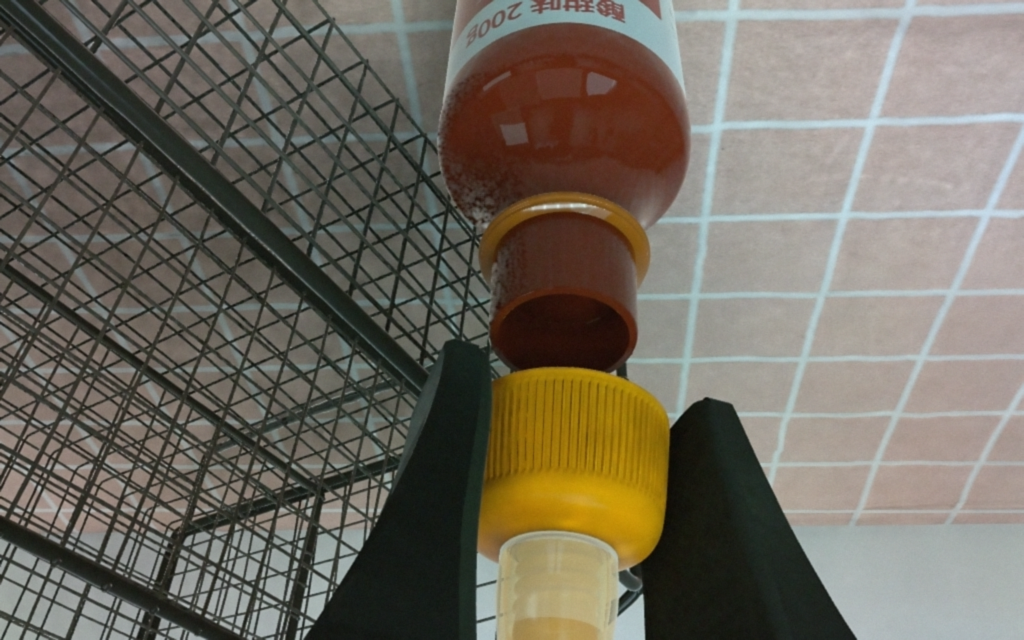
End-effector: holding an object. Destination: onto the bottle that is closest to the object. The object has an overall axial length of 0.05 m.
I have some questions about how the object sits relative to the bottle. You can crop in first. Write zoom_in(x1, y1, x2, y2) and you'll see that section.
zoom_in(280, 10, 910, 640)
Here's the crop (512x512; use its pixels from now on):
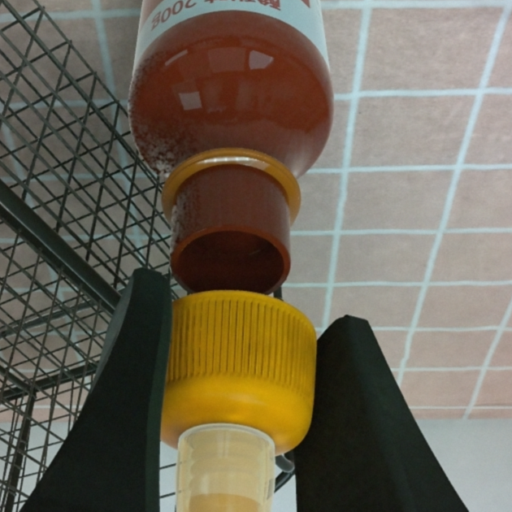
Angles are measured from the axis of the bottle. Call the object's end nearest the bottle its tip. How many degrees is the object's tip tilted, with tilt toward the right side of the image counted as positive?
2°
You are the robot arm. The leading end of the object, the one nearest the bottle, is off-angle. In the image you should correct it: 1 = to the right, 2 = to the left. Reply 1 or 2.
2
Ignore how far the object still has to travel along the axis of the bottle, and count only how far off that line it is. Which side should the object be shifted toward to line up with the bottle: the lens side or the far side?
the lens side
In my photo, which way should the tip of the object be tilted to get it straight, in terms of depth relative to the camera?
Away from the camera
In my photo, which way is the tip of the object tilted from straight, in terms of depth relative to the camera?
Toward the camera
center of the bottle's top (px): (230, 267)
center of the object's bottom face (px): (231, 335)
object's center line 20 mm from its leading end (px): (227, 433)
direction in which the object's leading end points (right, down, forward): [0.07, -0.80, 0.60]
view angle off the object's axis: 59°
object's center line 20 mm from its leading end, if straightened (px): (231, 429)
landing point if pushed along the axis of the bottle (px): (231, 286)
